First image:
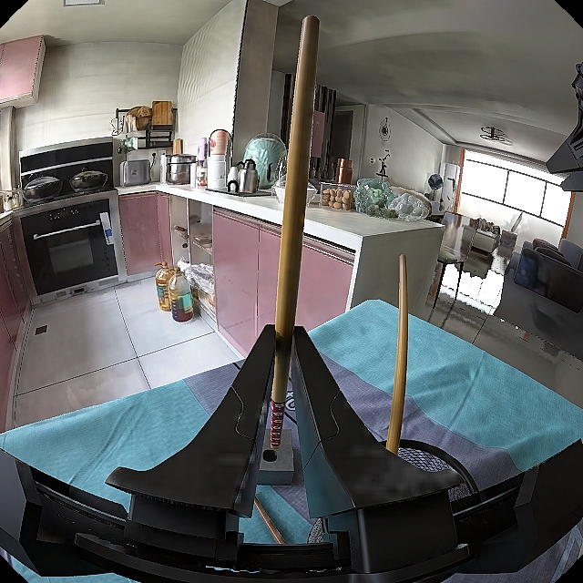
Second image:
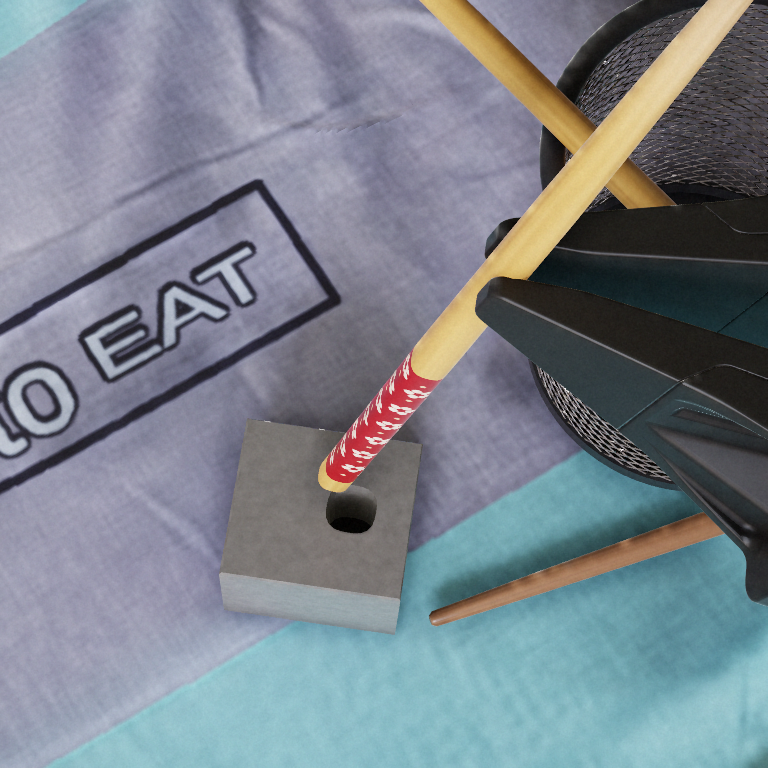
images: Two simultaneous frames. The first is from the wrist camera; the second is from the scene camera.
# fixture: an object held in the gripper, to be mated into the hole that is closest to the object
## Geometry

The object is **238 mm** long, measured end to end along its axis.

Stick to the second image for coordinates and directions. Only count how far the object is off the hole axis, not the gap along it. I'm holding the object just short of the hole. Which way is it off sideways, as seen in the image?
Left.

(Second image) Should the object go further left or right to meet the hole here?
right

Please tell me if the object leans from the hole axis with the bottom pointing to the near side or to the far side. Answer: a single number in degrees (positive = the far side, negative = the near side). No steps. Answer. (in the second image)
2

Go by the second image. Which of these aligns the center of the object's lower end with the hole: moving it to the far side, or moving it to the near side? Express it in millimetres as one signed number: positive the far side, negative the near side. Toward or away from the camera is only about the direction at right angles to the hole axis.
-4.6

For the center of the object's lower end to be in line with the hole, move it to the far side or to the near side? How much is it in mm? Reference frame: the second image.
near side, 4.6 mm

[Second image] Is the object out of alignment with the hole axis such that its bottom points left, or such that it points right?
left
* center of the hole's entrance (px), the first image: [269, 455]
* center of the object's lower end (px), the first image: [275, 445]
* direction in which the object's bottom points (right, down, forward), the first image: [-0.07, 0.78, 0.63]
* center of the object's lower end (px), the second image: [333, 477]
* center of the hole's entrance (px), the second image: [351, 508]
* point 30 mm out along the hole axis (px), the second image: [354, 467]
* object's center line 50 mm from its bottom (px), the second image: [387, 413]
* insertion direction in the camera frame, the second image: [-0.04, 0.36, 0.93]
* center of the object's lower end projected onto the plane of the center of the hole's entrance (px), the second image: [333, 489]
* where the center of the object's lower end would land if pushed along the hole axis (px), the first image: [275, 450]

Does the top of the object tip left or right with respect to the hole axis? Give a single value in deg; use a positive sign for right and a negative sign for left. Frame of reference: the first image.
0

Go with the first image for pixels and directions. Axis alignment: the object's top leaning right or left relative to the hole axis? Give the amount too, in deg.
0 deg
